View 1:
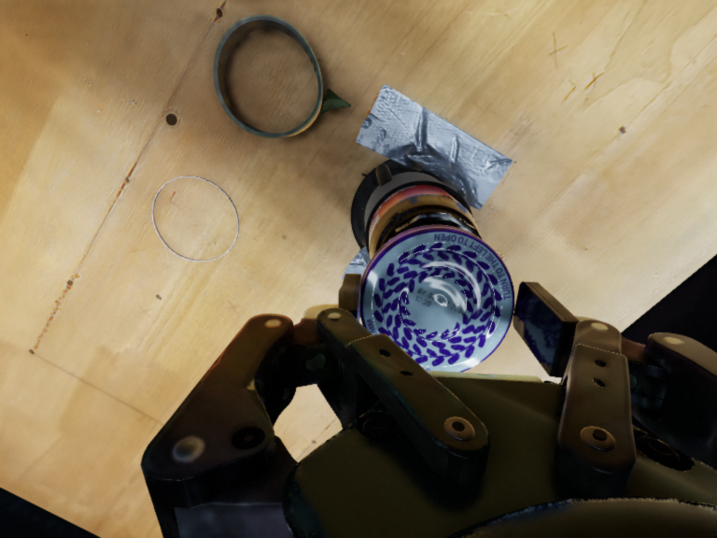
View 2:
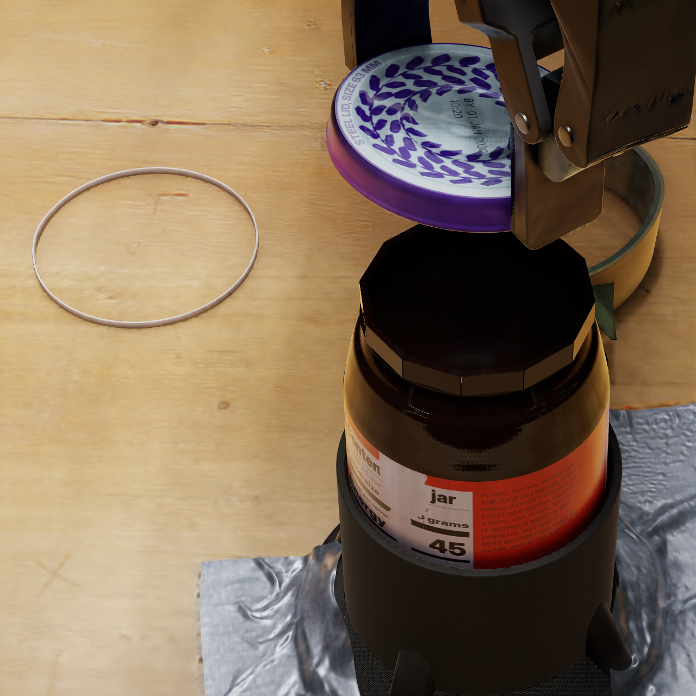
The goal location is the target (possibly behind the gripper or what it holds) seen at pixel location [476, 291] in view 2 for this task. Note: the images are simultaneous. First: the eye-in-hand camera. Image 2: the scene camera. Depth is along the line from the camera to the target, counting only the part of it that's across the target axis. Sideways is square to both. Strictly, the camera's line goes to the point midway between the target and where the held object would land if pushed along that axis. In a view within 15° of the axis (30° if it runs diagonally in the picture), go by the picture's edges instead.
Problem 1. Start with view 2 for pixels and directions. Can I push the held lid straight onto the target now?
Not yet. Tilt the held lid's rear end 8.0° left and 5.0° toward the camera, pivoting on its leading end. Move the held lid 3.5 mm right and 6.8 mm toward the camera. Then slide it straight on.
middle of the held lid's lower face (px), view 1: (433, 300)
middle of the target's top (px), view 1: (435, 269)
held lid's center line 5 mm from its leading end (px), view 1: (435, 303)
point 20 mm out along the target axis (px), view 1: (441, 283)
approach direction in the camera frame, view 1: [0.03, -0.34, 0.94]
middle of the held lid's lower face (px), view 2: (460, 148)
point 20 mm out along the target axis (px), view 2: (475, 234)
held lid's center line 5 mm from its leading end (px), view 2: (463, 131)
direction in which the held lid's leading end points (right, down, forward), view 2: [-0.10, 0.75, 0.66]
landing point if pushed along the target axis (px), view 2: (462, 272)
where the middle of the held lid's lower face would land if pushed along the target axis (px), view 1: (421, 267)
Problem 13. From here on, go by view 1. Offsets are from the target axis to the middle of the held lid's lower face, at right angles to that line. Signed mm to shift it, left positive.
-6.5 mm
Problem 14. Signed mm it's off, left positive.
6.5 mm
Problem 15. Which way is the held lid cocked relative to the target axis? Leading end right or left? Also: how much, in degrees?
left, 4.4°
